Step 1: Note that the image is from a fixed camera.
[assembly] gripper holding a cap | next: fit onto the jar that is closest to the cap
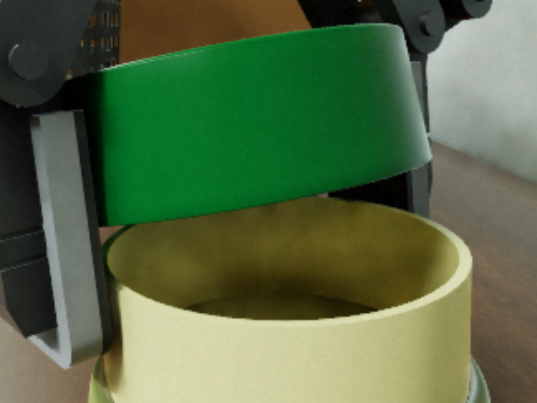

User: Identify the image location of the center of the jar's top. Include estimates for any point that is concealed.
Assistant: (276, 243)
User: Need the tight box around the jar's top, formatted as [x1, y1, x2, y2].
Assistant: [95, 195, 472, 326]
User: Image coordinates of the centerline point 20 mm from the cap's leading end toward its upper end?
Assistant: (218, 80)
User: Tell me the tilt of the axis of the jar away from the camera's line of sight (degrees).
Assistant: 70 deg
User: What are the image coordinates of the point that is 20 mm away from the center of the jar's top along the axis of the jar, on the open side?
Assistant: (272, 128)
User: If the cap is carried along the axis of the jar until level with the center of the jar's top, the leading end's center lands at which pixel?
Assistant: (239, 226)
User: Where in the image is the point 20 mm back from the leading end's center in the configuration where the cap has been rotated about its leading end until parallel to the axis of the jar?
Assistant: (233, 78)
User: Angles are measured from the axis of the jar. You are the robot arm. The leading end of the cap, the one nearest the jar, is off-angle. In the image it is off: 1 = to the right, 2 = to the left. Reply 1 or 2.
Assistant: 1
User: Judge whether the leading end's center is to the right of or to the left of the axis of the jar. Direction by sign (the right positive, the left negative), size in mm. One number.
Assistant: -6.5
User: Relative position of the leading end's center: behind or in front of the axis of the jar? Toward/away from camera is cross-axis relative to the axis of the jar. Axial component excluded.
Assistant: Behind
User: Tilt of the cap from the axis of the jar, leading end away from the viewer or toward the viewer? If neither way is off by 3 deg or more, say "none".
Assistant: Toward
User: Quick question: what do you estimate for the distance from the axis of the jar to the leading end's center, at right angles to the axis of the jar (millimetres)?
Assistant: 11.7 mm
